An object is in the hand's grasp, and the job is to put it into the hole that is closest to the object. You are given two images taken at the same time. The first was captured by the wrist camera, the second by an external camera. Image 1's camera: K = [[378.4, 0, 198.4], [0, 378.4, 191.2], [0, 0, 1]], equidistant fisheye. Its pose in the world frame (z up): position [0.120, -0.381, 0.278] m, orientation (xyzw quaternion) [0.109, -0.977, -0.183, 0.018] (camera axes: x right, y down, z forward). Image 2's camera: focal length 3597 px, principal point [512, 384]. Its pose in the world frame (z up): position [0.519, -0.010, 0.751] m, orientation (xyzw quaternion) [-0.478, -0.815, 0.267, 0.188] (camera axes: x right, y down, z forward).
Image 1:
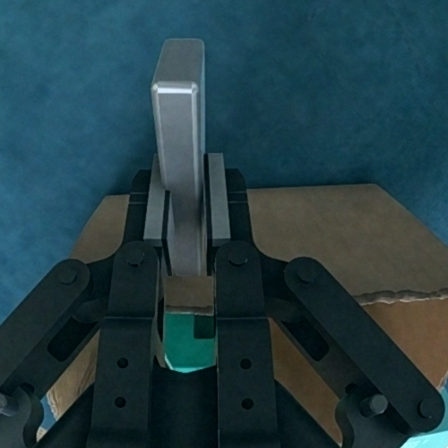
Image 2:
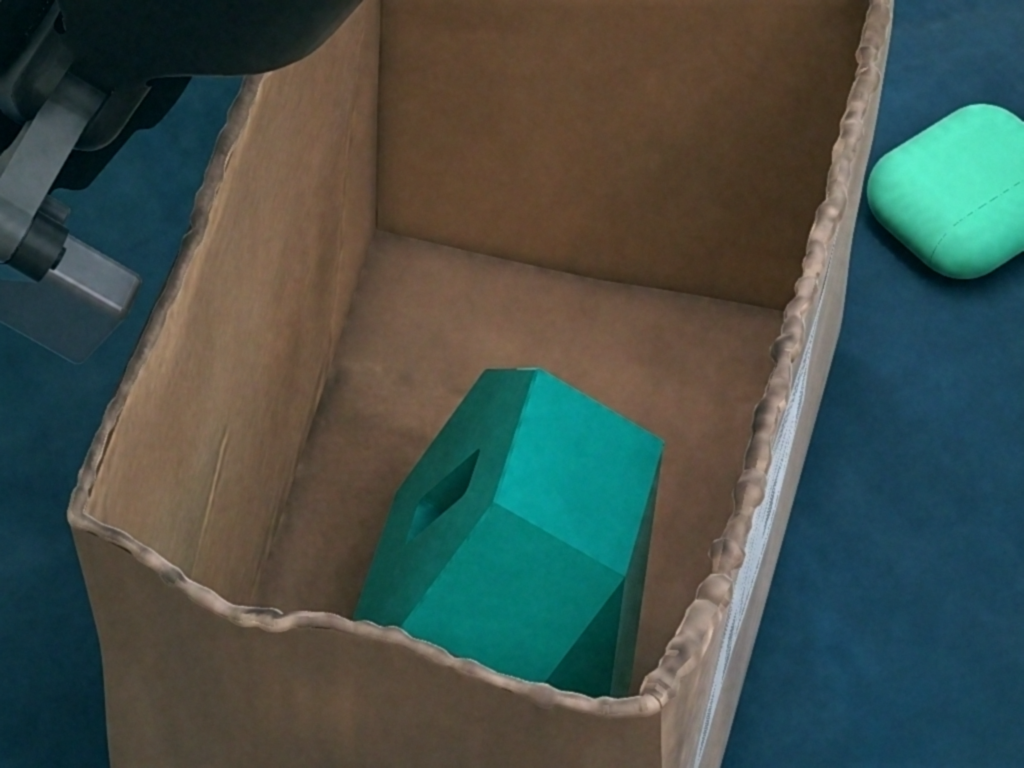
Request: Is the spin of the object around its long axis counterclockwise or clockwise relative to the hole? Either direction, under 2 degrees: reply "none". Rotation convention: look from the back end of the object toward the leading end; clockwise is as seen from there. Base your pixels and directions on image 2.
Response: clockwise
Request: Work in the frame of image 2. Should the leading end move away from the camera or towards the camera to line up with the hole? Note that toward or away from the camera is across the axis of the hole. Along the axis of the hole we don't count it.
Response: away
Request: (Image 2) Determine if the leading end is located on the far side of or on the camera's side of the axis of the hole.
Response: camera's side
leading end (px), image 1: [190, 250]
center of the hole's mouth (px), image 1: [204, 317]
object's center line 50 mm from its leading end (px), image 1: [185, 172]
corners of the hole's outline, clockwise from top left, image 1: [193, 297], [214, 296], [215, 338], [193, 339]
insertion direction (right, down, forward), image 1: [0.02, 0.66, 0.76]
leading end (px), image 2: [113, 323]
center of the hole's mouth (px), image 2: [442, 496]
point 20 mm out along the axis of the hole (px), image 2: [368, 454]
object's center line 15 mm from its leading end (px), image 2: [54, 289]
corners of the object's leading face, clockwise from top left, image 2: [147, 276], [128, 318], [79, 369], [98, 328]
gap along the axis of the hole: 86.4 mm
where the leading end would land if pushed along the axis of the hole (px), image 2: [441, 509]
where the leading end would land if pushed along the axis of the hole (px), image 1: [196, 321]
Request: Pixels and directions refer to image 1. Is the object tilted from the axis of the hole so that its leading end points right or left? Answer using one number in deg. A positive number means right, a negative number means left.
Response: -1
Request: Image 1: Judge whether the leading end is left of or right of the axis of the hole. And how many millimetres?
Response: left, 5.2 mm
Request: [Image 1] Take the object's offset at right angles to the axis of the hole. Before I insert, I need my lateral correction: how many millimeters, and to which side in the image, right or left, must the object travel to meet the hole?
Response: 5.2 mm, right
